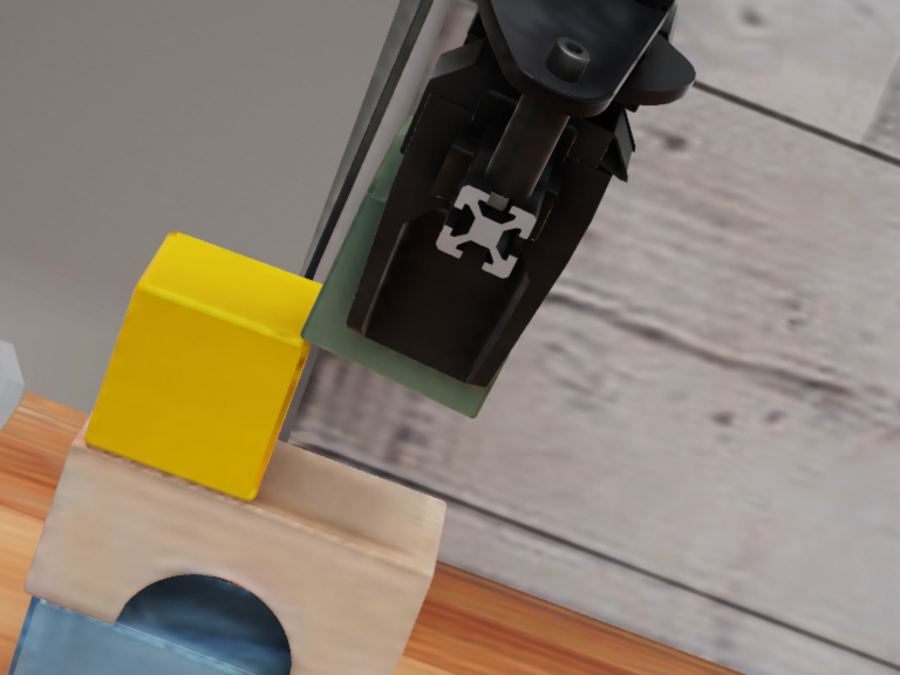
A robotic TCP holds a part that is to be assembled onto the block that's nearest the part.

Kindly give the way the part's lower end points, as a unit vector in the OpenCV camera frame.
[-0.39, 0.76, 0.53]
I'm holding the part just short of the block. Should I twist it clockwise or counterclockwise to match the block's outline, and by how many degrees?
Counterclockwise, 2.1 degrees.
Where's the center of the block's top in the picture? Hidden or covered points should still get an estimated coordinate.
[353, 502]
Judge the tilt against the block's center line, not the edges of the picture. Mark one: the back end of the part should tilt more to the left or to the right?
left
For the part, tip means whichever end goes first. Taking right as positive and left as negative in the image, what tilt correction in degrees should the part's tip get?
4.3°
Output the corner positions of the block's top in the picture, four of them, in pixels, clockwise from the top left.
[276, 436], [449, 501], [435, 574], [248, 504]
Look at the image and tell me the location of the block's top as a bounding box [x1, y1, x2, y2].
[248, 436, 449, 574]
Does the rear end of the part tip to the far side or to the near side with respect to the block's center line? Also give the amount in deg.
near side, 12.9 deg
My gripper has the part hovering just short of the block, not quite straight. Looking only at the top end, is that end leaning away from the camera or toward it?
Toward the camera.
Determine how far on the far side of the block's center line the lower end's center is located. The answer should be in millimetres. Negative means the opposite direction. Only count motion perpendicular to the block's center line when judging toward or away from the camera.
-2.5
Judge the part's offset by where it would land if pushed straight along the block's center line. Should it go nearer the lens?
No
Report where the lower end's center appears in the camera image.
[405, 334]
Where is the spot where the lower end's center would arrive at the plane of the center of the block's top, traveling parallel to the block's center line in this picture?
[339, 504]
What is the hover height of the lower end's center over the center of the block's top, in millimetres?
31.4 mm
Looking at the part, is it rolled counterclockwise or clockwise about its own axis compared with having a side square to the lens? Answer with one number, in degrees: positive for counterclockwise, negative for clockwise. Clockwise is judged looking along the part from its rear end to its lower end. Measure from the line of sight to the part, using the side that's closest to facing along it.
+1.7
